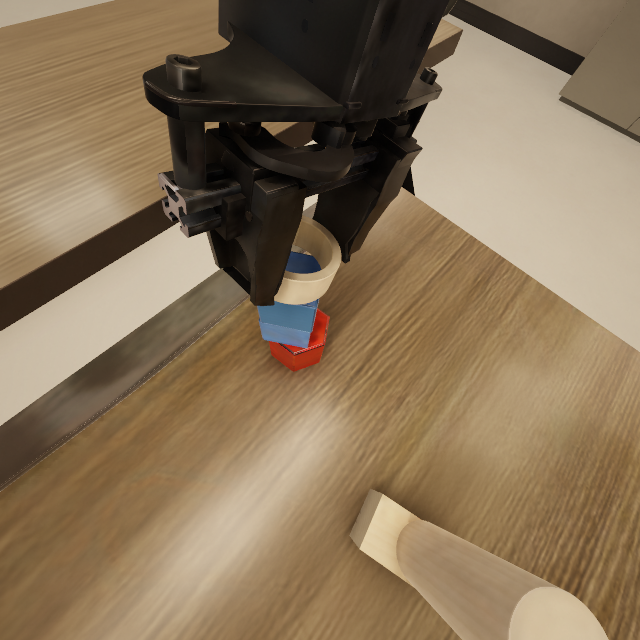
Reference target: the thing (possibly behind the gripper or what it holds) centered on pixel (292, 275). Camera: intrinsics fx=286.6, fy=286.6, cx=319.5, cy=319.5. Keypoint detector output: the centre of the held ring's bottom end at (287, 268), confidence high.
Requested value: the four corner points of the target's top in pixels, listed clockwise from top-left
(269, 245), (327, 257), (316, 308), (252, 295)
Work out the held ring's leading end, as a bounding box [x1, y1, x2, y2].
[241, 237, 330, 305]
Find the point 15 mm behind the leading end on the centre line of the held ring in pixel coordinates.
(295, 243)
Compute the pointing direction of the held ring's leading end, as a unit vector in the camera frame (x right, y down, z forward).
[-0.29, 0.54, 0.79]
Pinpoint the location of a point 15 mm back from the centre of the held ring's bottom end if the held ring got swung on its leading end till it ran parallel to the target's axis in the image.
(287, 247)
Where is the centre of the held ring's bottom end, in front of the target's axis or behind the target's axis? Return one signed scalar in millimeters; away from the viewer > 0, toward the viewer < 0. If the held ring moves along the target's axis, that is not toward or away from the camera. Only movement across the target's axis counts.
-1
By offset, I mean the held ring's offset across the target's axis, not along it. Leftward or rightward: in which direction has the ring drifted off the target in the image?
Leftward
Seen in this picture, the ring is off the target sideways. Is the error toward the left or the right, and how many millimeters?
Toward the left, 2 mm
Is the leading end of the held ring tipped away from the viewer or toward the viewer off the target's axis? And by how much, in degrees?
toward, 9°
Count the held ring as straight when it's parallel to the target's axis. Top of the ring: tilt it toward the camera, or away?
Toward
